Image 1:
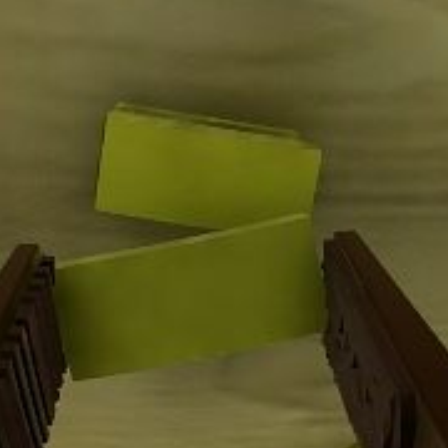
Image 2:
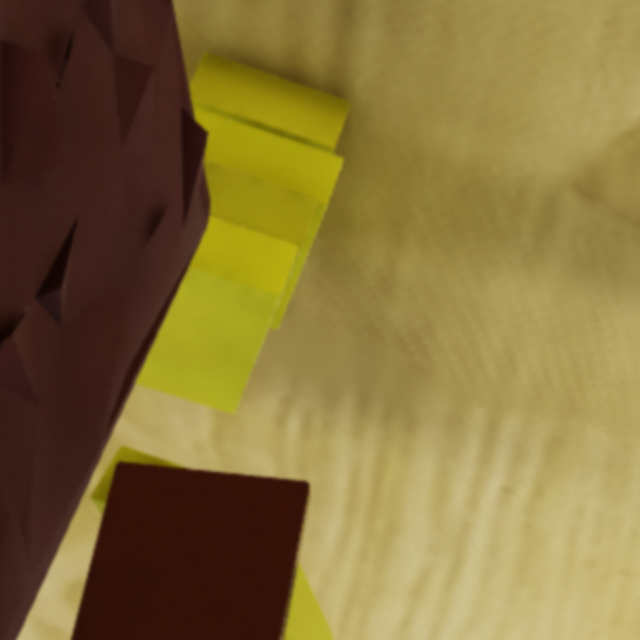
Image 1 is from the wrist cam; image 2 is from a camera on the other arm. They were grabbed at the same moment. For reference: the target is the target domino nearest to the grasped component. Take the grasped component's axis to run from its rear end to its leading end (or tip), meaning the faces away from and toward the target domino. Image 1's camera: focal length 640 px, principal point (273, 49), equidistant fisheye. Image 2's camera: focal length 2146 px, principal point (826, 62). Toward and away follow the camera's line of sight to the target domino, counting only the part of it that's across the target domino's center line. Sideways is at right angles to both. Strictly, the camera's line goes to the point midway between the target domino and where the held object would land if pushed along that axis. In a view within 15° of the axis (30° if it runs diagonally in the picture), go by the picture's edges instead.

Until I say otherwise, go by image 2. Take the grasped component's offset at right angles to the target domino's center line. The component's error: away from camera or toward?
Away from the camera.
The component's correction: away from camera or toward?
Toward the camera.
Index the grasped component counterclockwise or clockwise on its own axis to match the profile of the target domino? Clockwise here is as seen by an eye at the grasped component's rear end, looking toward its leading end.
Clockwise
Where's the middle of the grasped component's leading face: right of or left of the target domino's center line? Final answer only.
Right
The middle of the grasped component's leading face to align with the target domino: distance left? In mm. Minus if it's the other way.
+15.5
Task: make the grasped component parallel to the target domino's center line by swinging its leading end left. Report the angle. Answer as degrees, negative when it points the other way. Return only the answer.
+9
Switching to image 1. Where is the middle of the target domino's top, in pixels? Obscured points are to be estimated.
(207, 181)
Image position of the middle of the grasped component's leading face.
(188, 294)
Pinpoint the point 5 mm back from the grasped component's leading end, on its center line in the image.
(188, 301)
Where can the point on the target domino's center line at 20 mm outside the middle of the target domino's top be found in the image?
(208, 206)
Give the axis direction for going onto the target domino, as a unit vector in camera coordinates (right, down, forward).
[-0.11, -0.01, 0.99]
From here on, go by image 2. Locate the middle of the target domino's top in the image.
(182, 336)
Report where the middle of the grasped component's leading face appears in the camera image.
(234, 545)
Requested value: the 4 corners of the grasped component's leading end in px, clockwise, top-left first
(120, 443), (269, 495), (335, 636), (203, 589)
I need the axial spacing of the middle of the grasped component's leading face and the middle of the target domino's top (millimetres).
24.4 mm
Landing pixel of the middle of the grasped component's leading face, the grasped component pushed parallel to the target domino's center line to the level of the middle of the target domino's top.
(294, 375)
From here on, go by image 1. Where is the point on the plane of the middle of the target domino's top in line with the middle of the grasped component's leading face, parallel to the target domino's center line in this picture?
(191, 250)
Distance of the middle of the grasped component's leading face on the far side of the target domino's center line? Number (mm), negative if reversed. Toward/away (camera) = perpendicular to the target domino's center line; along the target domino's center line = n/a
+15.2
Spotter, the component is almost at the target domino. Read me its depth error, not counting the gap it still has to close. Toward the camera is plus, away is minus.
-15.2 mm
